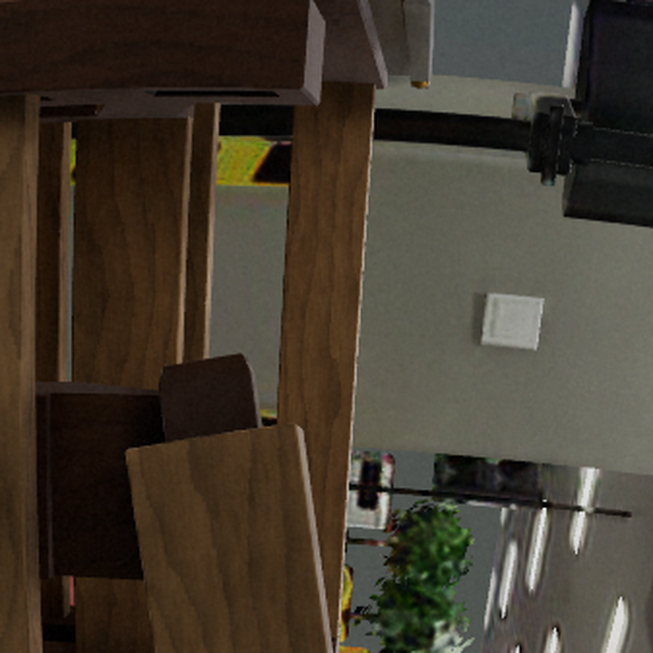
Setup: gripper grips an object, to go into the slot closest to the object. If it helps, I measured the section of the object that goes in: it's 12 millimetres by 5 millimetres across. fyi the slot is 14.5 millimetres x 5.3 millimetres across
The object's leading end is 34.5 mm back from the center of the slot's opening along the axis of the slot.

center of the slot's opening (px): (211, 93)
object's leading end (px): (204, 360)

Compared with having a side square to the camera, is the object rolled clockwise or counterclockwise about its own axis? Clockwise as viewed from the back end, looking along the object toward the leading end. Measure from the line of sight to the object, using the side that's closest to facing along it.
counterclockwise
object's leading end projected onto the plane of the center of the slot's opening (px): (216, 97)
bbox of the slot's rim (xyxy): [147, 91, 275, 96]
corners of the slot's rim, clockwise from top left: (147, 91), (268, 91), (275, 96), (157, 95)

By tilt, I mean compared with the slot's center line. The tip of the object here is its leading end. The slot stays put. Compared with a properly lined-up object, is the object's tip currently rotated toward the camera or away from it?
The tip is rotated 15° away from the camera.

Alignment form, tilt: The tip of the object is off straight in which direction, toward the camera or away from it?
The tip is off straight by 15° away from the camera.
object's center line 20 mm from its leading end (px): (225, 511)

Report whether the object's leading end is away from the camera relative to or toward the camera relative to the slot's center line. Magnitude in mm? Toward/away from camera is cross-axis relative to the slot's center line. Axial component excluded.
Hard to tell from this view: somewhere between 2.0 mm away and 12.0 mm away. I'd look again from closer, or from another side.

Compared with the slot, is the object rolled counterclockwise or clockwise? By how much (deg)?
1° clockwise

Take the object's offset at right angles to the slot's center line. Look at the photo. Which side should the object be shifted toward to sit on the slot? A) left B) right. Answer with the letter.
A

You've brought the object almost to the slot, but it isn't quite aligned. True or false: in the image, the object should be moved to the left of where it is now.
True

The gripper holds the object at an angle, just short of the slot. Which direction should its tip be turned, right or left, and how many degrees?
Right, 9 degrees

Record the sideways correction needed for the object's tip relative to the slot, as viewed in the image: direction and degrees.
Right, 9°
